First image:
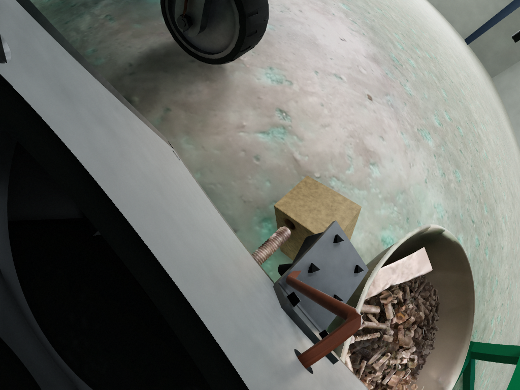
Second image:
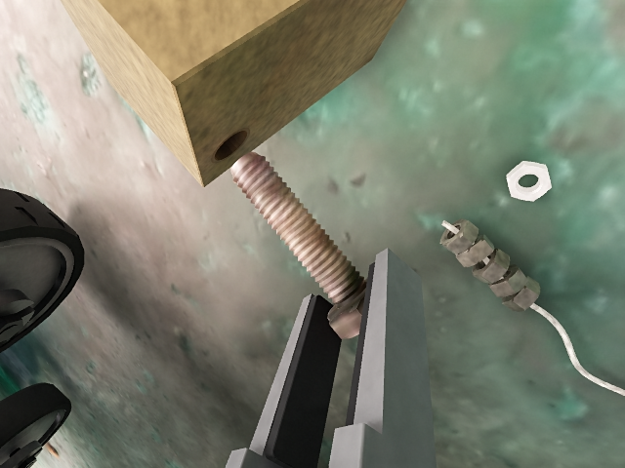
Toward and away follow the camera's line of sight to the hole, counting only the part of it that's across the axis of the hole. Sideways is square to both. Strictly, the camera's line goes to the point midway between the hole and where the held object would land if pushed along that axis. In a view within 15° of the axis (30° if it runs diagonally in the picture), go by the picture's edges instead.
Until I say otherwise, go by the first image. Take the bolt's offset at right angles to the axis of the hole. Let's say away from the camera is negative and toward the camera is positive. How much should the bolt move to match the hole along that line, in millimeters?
-2 mm
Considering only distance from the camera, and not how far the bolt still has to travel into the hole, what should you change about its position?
Move it farther from the camera
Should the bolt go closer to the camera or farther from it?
Farther
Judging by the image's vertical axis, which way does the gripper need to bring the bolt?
Up
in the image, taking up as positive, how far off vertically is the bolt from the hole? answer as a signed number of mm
-2 mm
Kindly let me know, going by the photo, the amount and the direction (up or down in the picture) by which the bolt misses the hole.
Down, 2 mm
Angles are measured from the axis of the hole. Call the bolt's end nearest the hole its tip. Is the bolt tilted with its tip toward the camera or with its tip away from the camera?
It's tilted 3° with its tip away from the camera.
